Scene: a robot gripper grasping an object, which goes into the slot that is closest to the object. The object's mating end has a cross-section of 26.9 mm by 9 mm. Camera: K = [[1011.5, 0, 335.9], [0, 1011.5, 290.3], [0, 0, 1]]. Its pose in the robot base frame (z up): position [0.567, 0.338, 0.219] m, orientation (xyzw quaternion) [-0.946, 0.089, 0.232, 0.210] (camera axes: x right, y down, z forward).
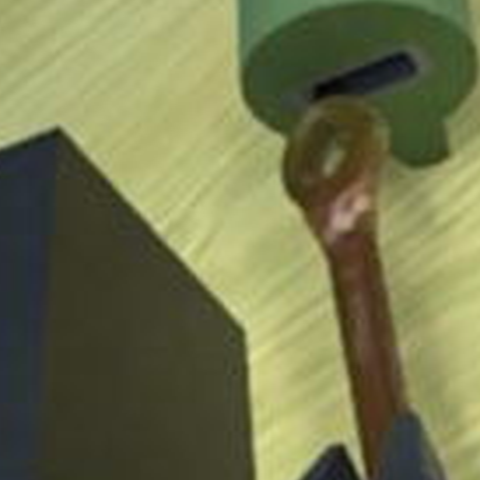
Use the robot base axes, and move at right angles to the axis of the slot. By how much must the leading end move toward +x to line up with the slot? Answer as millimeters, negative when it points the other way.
7.9

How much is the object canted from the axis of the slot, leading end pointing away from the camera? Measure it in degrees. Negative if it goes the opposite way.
3

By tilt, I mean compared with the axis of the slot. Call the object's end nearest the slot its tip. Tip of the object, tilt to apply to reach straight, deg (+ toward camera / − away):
3°

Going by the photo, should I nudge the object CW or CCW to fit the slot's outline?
Nudge it 15° CW.

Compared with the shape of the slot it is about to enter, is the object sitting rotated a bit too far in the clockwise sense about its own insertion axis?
No

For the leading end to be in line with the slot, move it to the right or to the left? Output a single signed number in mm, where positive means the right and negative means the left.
8.5

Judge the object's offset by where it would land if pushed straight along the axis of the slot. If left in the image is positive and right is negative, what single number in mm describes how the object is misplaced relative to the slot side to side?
+8.5 mm

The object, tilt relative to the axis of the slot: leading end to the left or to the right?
Left

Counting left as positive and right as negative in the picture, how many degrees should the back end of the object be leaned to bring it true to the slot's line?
5°

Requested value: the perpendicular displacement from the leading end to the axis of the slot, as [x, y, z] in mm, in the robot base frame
[7.9, 0.0, -3.2]

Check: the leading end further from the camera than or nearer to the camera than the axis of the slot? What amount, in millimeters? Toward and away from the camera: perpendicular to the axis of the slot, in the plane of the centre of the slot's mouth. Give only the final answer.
Further, 0.4 mm

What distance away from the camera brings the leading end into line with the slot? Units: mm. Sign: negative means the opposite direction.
-0.4

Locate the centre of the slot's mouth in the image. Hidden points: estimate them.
(359, 82)

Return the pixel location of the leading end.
(325, 110)

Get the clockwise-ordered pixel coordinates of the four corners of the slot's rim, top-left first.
(297, 92), (404, 49), (423, 73), (318, 113)

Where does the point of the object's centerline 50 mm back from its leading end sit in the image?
(360, 296)

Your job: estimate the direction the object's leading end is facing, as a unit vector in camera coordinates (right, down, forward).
[-0.15, -0.86, 0.49]

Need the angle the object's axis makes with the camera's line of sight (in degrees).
51 degrees

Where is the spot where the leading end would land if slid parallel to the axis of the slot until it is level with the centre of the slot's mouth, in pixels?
(323, 87)
